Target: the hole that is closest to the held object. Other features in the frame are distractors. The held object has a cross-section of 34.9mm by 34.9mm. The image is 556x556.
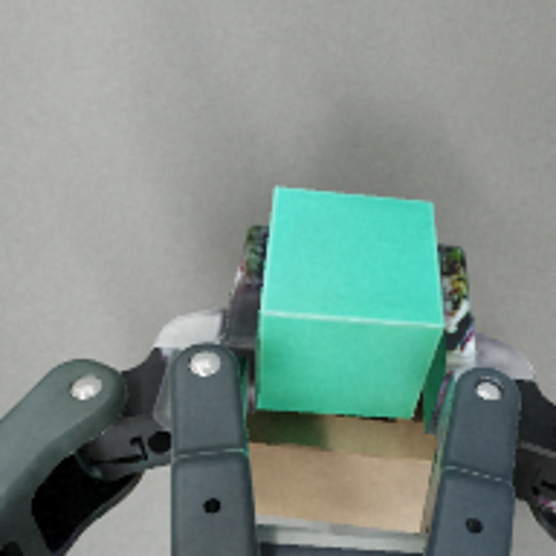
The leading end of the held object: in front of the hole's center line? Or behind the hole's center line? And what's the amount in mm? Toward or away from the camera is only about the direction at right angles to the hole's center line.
2.1 mm in front

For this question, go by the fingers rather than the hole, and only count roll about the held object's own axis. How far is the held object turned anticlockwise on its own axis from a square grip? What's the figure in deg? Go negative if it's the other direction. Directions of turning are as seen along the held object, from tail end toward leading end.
2

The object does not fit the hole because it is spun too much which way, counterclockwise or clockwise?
counterclockwise

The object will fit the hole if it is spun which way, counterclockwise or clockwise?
clockwise

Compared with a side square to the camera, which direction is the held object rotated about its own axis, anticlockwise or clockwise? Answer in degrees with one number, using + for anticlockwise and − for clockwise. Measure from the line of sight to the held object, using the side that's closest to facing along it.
7

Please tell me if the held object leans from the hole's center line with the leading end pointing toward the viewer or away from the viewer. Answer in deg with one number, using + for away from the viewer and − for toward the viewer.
7

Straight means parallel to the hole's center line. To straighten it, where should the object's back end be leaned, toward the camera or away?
It should be leaned away from the camera.
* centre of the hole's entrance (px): (335, 356)
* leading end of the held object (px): (336, 350)
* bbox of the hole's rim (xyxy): [251, 296, 407, 424]
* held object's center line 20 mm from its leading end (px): (346, 298)
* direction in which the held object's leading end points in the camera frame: [-0.13, 0.64, 0.75]
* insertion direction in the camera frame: [-0.14, 0.73, 0.67]
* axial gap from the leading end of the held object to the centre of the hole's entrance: 4.3 mm
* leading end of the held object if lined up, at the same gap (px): (337, 344)
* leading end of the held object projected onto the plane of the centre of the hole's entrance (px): (334, 362)
